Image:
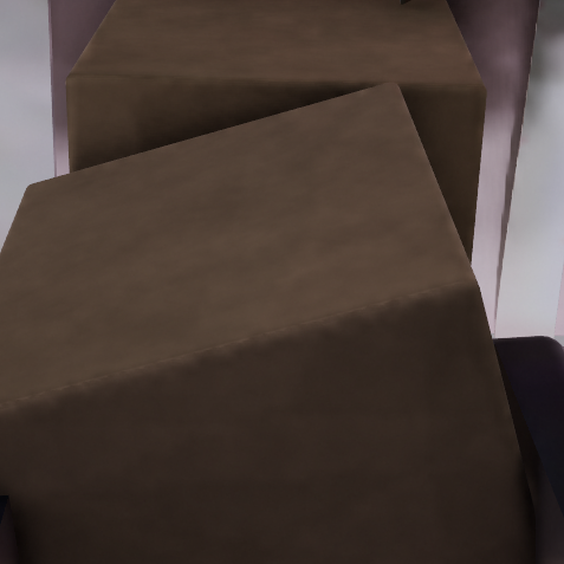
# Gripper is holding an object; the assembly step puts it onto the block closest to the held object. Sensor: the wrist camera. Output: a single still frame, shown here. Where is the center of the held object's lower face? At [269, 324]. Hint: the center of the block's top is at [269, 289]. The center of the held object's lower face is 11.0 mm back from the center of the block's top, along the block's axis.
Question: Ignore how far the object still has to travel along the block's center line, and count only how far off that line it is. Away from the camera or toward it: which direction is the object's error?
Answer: Toward the camera.
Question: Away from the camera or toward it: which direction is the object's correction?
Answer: Away from the camera.
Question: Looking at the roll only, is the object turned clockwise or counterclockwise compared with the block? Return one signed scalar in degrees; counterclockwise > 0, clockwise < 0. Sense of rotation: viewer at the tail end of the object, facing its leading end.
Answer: +17
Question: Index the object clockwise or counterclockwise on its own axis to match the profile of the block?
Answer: clockwise
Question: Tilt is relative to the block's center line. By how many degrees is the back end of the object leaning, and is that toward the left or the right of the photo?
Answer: 3°, toward the right.
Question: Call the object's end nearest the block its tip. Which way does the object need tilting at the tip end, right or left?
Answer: Right
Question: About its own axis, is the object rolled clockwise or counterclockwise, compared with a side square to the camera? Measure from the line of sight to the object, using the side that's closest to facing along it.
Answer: counterclockwise
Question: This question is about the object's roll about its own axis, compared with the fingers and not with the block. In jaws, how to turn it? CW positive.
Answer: +13°
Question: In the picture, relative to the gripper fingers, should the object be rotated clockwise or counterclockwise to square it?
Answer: It should be rotated clockwise.
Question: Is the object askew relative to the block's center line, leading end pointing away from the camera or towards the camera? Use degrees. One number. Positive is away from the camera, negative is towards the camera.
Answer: -1
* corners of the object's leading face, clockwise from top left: [23, 183], [396, 77], [493, 452], [162, 535]
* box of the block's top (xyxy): [61, 73, 491, 480]
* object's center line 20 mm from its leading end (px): [275, 419]
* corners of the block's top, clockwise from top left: [61, 73], [491, 85], [454, 480], [78, 465]
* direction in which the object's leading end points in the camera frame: [0.00, -0.40, 0.92]
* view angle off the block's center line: 26 degrees
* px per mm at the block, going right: 8.2
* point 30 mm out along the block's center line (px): [261, 418]
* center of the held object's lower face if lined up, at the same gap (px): [267, 330]
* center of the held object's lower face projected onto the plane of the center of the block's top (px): [272, 283]
